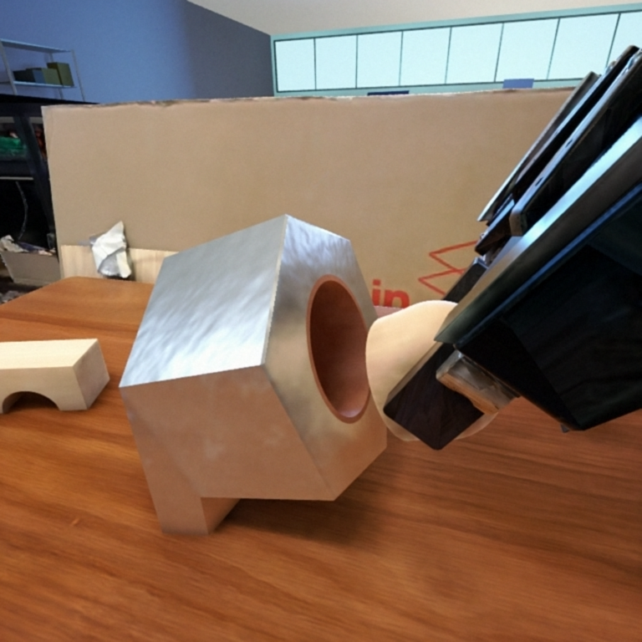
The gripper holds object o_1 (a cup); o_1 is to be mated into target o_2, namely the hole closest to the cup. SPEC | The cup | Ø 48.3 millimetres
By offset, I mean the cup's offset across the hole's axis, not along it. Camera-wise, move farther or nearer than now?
Nearer
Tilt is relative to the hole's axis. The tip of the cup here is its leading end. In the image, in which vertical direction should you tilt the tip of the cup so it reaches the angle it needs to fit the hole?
Up
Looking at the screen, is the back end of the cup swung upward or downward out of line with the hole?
upward
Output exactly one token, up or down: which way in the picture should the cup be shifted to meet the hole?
up
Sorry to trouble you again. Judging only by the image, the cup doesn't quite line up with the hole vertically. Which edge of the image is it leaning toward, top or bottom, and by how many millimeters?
Bottom, 13.6 mm
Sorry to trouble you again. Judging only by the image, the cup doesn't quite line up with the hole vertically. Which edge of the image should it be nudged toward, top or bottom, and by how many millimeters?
Top, 13.6 mm
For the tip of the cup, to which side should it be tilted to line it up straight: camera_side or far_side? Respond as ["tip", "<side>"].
["tip", "camera_side"]
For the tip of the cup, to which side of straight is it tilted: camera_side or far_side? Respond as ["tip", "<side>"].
["tip", "far_side"]
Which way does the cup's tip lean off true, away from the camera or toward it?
Away
